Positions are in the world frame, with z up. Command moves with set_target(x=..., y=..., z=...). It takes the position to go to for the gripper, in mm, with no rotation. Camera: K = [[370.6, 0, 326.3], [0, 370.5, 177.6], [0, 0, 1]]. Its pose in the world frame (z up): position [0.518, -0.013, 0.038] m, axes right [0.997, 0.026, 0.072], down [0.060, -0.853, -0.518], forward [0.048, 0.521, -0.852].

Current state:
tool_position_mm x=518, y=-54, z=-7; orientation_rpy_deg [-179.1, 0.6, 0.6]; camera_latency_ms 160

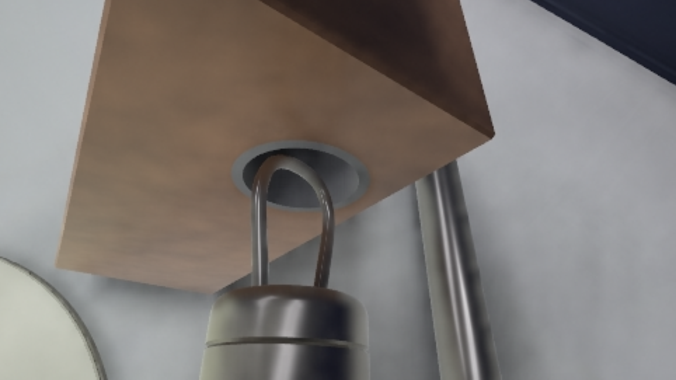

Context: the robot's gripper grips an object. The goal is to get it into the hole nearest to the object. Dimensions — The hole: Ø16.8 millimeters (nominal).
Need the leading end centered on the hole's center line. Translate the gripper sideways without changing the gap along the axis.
set_target(x=518, y=-54, z=-15)

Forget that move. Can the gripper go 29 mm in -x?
set_target(x=489, y=-54, z=-7)
